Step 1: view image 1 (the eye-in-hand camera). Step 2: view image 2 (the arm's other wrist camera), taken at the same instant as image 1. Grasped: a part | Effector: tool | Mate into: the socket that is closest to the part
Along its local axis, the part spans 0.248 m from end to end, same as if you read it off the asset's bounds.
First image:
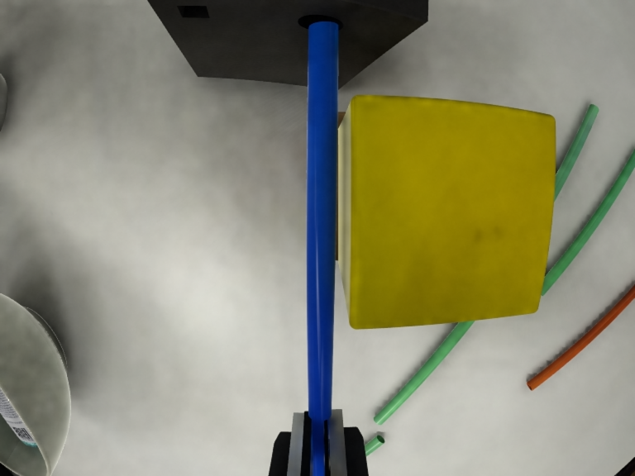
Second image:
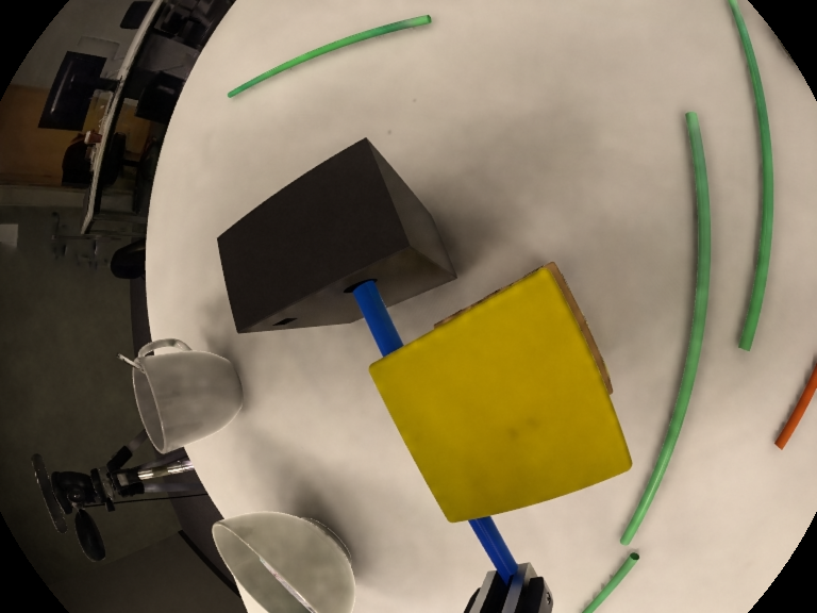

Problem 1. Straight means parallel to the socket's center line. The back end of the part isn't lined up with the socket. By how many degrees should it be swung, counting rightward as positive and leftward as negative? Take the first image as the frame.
-6°
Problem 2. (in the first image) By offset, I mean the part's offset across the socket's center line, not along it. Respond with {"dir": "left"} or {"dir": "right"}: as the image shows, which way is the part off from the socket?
{"dir": "right"}
